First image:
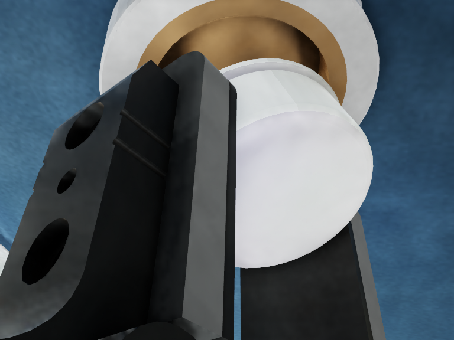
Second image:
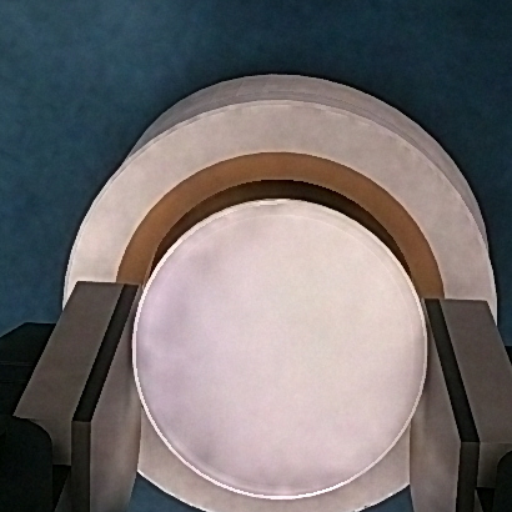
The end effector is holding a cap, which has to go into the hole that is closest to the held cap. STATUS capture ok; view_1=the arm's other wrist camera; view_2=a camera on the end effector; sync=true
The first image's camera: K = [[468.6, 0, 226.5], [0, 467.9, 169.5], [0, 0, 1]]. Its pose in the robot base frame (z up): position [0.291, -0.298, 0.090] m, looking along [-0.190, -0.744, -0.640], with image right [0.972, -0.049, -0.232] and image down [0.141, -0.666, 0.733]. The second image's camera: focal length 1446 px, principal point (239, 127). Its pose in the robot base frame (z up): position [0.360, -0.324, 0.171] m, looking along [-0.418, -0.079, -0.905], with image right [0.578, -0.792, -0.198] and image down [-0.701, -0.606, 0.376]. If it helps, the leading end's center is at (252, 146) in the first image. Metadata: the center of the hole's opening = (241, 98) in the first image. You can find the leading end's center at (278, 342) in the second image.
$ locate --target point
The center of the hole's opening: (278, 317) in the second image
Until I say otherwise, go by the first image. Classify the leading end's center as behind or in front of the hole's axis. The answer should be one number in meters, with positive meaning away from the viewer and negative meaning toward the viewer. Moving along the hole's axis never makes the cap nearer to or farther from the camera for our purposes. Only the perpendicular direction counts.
0.000
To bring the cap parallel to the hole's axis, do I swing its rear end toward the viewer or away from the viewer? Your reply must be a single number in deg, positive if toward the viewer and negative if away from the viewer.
-6
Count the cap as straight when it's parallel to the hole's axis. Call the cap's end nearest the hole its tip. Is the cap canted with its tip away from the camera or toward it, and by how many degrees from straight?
Tip away from the camera, 6°
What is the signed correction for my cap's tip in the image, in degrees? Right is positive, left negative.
12°
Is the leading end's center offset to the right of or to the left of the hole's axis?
Right
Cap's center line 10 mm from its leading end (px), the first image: (273, 182)
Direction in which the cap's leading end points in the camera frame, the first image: [-0.26, -0.59, 0.77]
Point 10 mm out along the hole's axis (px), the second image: (276, 339)
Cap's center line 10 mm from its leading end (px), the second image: (278, 345)
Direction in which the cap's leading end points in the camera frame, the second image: [0.02, 0.12, 0.99]
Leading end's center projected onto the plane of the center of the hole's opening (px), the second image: (281, 312)
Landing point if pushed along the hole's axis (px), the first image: (244, 97)
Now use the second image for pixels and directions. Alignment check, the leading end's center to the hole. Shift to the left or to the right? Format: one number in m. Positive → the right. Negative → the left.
0.000
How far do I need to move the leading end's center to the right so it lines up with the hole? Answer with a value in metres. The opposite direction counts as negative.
0.000
